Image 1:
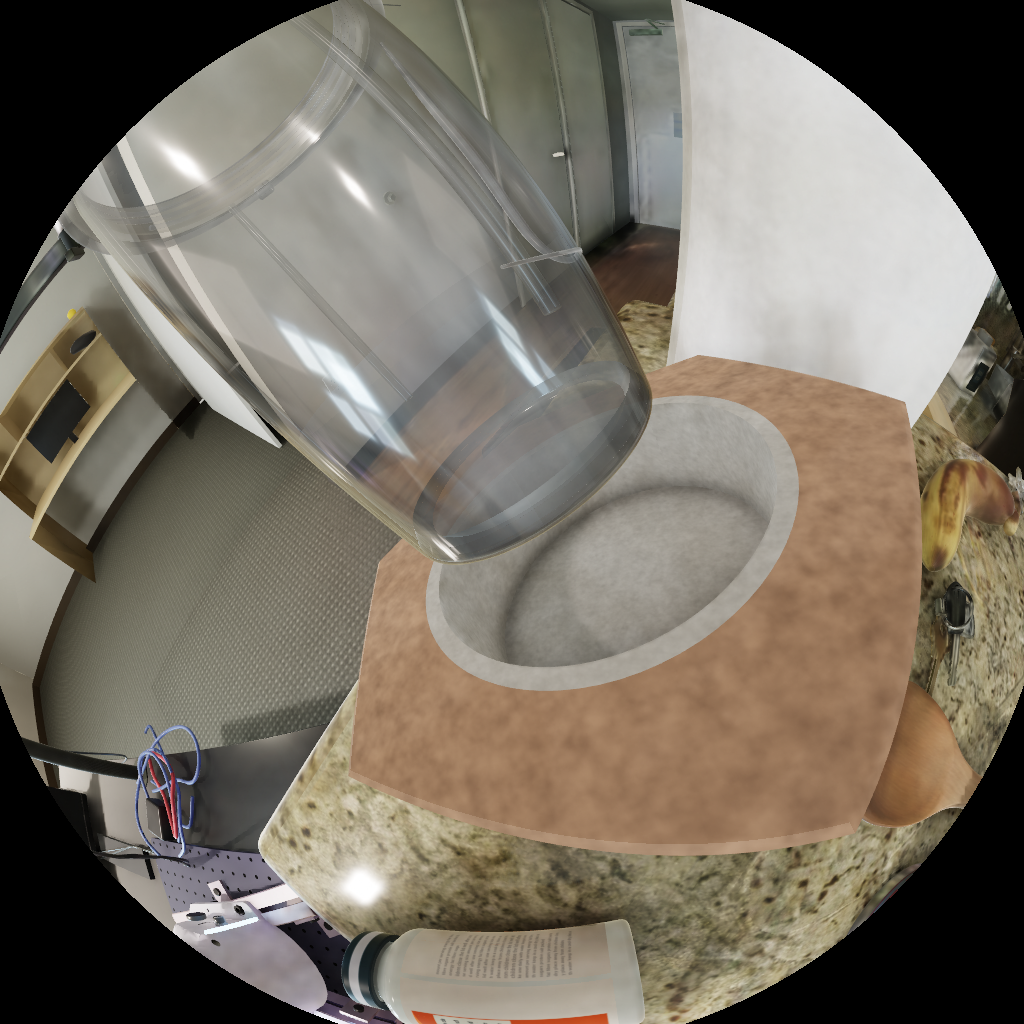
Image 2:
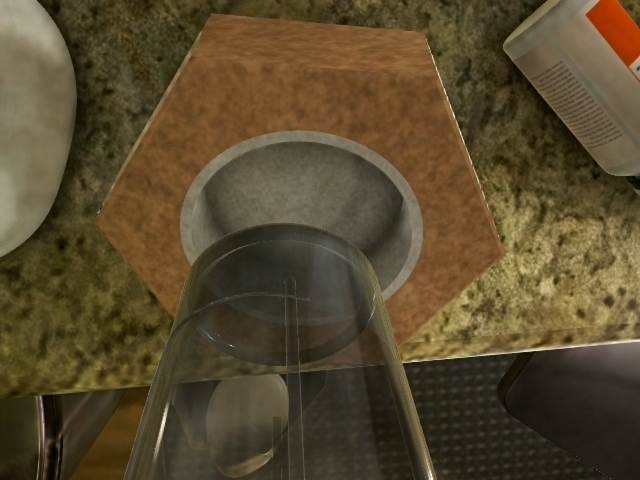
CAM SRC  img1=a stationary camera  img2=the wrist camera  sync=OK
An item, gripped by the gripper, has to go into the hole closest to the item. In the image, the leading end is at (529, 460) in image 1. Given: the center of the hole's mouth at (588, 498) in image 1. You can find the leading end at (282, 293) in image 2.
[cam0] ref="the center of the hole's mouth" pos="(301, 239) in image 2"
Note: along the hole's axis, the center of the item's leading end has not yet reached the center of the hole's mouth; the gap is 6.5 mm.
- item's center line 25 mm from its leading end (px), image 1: (469, 384)
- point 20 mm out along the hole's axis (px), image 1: (544, 422)
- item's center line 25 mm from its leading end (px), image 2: (282, 345)
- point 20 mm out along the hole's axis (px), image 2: (299, 275)
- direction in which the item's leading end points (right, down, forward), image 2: [-0.05, -0.65, 0.76]
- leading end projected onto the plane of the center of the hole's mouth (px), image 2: (283, 281)
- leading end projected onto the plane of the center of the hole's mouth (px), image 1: (541, 479)
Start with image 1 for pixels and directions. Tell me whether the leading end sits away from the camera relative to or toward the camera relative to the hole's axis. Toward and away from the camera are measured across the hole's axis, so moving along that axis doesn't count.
away
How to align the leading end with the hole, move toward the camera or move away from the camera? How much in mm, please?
toward, 20.4 mm
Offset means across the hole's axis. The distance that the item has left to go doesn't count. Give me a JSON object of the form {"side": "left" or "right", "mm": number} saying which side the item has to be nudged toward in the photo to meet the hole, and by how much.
{"side": "right", "mm": 7.2}
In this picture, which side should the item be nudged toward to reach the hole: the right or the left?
It should be nudged toward the right.
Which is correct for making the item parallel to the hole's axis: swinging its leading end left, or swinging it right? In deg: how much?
left, 5°
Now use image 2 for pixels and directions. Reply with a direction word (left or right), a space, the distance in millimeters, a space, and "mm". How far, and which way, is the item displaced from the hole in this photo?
left 5.6 mm
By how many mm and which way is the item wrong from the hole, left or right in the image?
5.6 mm left
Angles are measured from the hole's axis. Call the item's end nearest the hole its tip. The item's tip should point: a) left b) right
b
